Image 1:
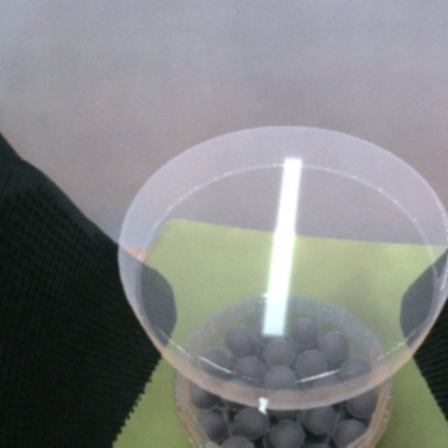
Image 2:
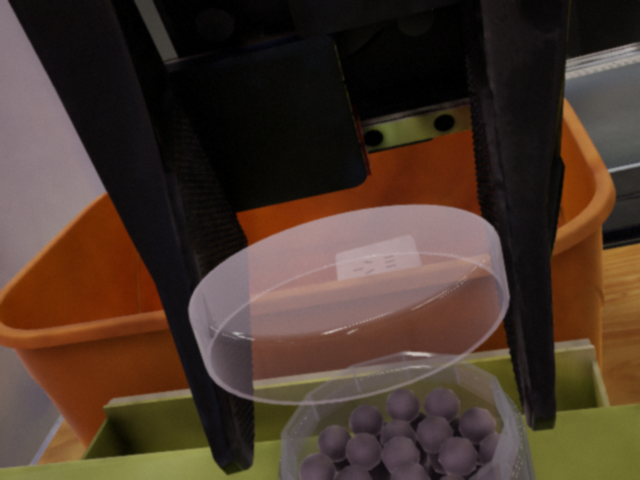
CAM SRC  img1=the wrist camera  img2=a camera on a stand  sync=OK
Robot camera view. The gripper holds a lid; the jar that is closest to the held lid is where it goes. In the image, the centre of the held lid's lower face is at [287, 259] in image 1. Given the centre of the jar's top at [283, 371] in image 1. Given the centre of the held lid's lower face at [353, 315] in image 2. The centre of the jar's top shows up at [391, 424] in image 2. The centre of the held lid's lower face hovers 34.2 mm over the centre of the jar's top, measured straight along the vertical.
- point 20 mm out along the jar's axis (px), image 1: [284, 329]
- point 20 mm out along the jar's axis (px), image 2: [370, 352]
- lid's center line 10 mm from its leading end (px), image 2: [341, 269]
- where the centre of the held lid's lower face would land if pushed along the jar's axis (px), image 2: [392, 446]
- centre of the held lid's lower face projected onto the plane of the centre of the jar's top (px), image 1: [284, 348]
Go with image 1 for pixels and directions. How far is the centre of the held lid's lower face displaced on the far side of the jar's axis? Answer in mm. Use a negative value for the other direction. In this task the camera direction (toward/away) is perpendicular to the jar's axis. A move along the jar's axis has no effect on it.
7
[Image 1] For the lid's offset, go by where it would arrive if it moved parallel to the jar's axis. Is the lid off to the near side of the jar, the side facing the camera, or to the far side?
far
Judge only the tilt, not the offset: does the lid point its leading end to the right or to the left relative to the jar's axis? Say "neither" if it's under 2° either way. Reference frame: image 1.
neither
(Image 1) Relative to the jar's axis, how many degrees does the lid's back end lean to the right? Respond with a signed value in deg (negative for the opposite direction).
-1
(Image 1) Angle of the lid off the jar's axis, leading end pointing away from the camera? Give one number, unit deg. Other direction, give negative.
6
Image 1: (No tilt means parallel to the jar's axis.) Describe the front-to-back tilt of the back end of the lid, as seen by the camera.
Leaning toward the camera
